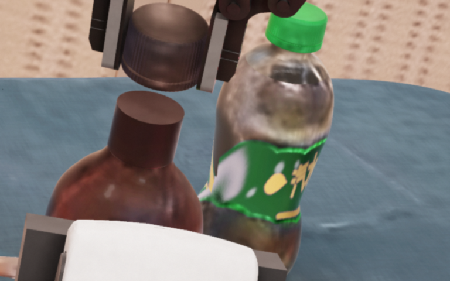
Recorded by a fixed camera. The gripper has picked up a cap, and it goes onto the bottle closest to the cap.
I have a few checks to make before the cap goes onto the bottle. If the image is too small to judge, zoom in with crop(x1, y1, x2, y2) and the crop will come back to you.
crop(80, 20, 240, 180)
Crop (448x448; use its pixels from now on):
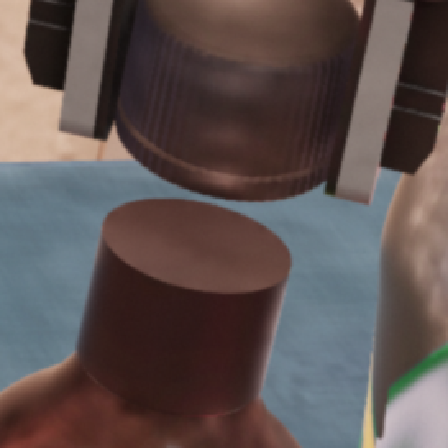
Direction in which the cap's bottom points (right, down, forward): [-0.18, 0.81, 0.55]

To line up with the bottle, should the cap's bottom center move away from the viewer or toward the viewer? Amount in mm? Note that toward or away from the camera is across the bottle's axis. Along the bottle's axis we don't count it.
Toward, 7 mm

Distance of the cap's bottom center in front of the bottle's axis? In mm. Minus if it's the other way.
-7
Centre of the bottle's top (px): x=197, y=244
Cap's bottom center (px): x=226, y=140
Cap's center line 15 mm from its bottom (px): x=243, y=51

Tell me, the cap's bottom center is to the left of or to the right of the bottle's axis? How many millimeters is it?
Right, 1 mm

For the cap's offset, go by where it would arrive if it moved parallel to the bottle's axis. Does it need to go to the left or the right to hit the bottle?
left

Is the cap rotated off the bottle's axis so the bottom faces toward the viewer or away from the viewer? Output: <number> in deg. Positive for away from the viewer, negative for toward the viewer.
7

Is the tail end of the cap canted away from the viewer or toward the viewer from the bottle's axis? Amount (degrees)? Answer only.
Toward, 7°

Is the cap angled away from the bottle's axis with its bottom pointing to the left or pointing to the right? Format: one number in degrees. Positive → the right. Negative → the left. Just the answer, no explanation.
1

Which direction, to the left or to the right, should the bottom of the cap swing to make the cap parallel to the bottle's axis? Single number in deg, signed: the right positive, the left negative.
-1
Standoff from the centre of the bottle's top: 14 mm
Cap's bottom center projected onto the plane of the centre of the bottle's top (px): x=207, y=224
